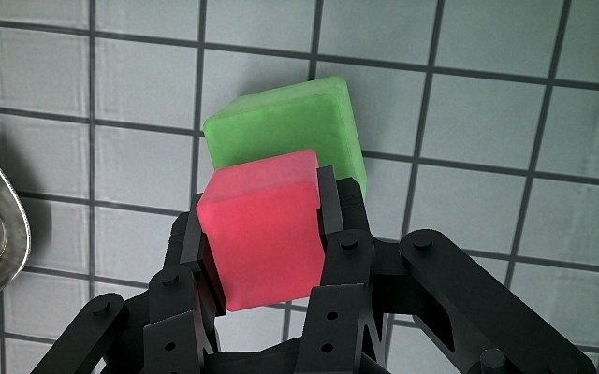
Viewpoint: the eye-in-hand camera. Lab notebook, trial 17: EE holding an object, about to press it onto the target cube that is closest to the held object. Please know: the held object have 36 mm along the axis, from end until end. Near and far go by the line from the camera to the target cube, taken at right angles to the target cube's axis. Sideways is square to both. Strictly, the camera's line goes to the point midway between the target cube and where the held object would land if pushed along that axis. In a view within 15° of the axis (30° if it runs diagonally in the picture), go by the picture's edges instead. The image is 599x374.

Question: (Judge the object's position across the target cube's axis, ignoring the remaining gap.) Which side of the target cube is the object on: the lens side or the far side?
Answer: the far side

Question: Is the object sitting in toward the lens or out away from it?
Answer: out

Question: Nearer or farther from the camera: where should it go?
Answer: nearer

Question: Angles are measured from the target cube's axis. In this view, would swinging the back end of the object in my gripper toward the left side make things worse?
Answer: No

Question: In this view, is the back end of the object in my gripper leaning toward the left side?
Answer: No

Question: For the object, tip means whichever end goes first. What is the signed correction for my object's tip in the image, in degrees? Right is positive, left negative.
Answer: 5.6°
